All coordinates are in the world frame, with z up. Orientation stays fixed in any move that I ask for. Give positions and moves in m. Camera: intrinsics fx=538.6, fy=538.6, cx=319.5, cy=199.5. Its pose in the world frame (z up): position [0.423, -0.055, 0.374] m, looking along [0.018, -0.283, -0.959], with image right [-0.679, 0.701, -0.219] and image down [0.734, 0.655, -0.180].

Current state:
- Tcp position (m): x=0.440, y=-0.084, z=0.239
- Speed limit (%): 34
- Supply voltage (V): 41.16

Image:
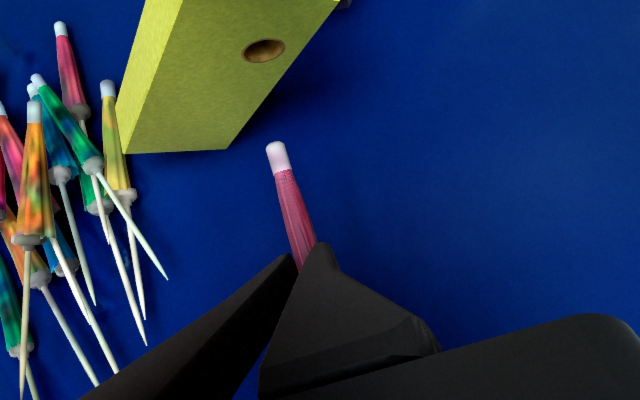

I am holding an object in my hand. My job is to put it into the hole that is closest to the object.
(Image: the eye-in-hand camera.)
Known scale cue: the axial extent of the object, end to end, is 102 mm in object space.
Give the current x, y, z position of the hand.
x=0.440, y=-0.084, z=0.239
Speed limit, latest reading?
34%
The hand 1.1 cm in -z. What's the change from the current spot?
x=0.000, y=0.000, z=-0.011
